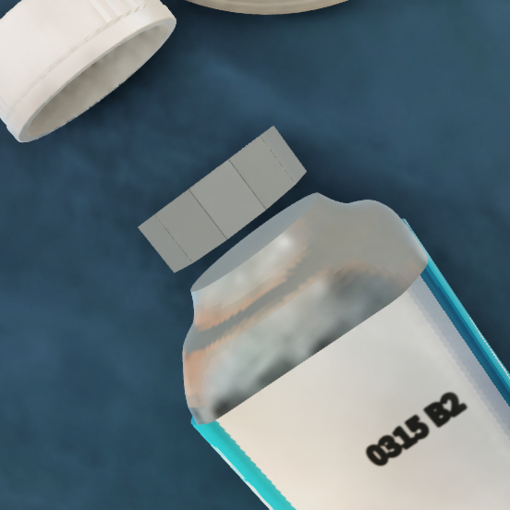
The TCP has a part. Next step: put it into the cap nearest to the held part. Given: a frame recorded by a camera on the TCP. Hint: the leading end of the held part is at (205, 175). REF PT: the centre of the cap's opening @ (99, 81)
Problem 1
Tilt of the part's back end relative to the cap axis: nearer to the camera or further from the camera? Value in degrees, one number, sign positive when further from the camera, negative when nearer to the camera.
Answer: -1
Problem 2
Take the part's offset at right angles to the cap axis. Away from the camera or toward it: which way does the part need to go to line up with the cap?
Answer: away
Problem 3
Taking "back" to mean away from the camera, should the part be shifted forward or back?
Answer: back
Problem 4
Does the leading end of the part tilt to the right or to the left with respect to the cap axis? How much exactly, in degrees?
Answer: right, 1°
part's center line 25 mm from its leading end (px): (280, 273)
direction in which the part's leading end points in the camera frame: [-0.59, -0.78, -0.20]
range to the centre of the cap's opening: 14.5 cm
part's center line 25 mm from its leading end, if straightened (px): (282, 271)
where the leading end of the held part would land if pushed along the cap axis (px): (113, 62)
